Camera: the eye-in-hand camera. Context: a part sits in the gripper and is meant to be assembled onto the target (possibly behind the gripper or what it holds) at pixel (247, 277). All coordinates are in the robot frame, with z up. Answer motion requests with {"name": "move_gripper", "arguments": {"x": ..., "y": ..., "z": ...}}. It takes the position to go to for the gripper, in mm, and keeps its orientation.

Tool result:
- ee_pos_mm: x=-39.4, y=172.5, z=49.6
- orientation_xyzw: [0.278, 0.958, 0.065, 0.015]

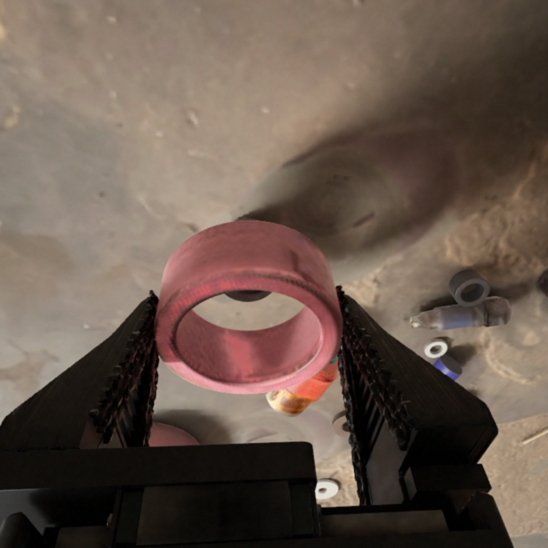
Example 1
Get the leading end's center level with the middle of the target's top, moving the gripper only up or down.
{"name": "move_gripper", "arguments": {"x": -39.4, "y": 172.5, "z": 41.9}}
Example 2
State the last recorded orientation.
[0.278, 0.958, 0.065, 0.015]
